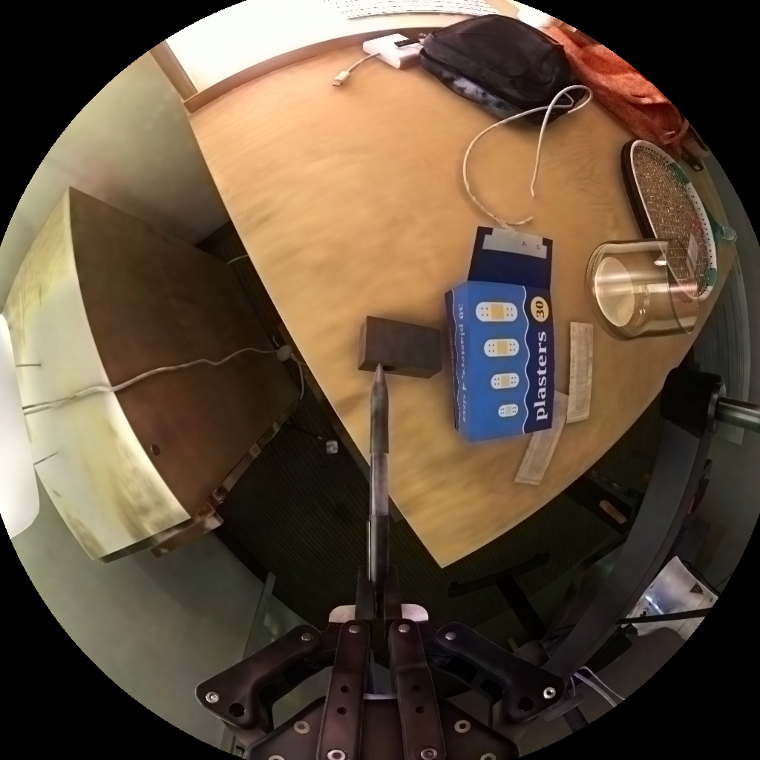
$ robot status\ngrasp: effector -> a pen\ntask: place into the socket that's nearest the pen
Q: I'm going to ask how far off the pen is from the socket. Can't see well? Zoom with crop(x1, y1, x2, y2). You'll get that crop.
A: crop(330, 330, 430, 430)
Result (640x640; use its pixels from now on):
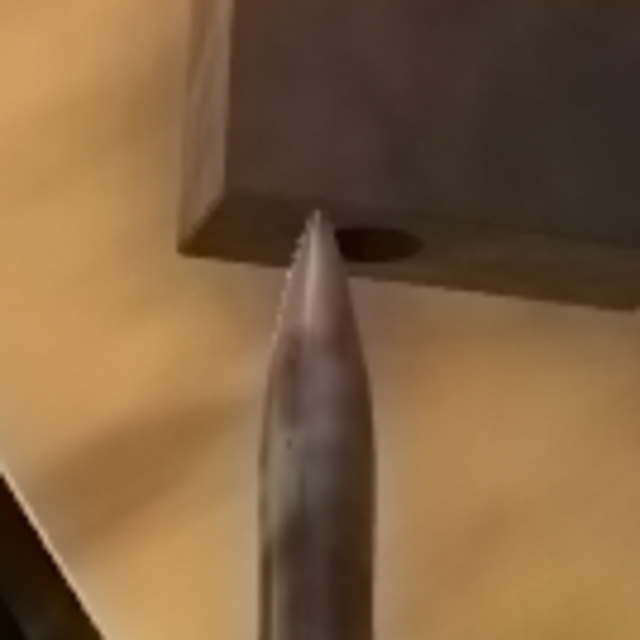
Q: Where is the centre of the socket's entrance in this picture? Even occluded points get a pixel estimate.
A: [370, 245]
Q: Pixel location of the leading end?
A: [318, 213]
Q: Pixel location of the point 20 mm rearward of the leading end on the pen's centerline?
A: [317, 430]
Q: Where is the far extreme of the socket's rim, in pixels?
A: [369, 263]
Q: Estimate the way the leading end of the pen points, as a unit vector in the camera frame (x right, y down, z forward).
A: [0.00, -0.93, 0.36]
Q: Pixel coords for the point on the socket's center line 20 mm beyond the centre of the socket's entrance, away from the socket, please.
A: [366, 454]
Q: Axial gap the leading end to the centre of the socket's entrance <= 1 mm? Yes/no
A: Yes
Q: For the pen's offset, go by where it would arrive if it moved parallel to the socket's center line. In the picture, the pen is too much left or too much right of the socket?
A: Too much left
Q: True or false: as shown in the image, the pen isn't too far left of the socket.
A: False
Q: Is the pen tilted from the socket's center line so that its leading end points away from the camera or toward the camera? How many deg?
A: 4° away
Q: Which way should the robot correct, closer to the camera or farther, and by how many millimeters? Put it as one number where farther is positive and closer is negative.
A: +9.4 mm
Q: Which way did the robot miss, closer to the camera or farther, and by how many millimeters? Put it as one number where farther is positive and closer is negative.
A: -9.4 mm
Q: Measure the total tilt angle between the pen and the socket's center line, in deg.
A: 4
